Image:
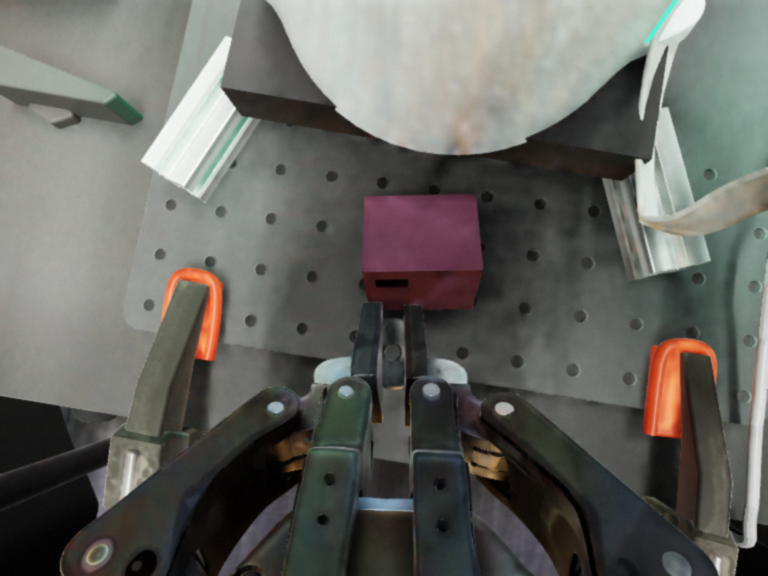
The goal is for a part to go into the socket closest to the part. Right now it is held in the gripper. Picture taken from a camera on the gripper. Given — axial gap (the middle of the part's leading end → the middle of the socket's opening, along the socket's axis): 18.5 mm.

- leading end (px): [392, 319]
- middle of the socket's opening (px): [391, 283]
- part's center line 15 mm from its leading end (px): [392, 359]
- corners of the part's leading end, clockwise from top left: [378, 317], [405, 317], [405, 320], [379, 321]
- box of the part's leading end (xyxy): [378, 317, 405, 321]
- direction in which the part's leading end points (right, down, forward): [0.00, -0.94, 0.33]
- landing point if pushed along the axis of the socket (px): [392, 275]
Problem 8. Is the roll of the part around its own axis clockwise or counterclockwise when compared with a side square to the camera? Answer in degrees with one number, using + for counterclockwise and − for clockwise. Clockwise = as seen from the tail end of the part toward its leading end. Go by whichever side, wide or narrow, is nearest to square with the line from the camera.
1
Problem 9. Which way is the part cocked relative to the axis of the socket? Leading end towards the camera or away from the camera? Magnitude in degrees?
8° towards
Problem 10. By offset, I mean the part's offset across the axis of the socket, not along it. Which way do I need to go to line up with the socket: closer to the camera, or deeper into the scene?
Deeper into the scene.
